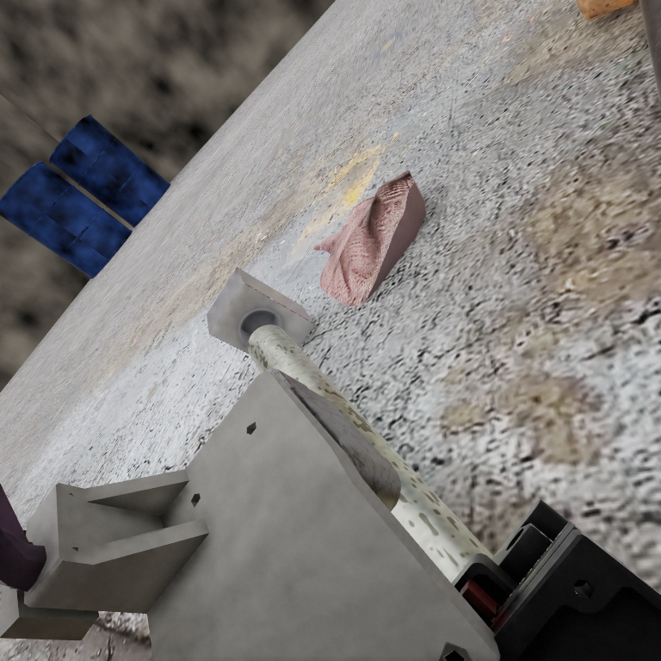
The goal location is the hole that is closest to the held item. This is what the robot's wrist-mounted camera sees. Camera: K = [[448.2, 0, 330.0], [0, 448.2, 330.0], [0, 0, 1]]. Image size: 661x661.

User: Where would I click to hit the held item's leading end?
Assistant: [268, 344]
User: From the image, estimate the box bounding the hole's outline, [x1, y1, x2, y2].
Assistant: [240, 310, 281, 347]
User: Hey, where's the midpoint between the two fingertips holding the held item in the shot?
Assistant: [522, 655]
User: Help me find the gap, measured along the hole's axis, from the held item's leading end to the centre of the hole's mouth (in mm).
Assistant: 25.4
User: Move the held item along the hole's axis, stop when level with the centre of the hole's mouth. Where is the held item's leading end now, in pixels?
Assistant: [263, 332]
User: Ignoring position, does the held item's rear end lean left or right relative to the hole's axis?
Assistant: right
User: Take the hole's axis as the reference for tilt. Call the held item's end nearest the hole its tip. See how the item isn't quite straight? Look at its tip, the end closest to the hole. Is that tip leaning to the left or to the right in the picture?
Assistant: Left
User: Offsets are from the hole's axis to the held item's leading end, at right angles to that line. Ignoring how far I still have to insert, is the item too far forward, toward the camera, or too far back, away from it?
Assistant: It's too far back.
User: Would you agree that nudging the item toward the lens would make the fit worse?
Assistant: No
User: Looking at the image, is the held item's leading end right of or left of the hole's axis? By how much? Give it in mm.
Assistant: 0.7 mm right
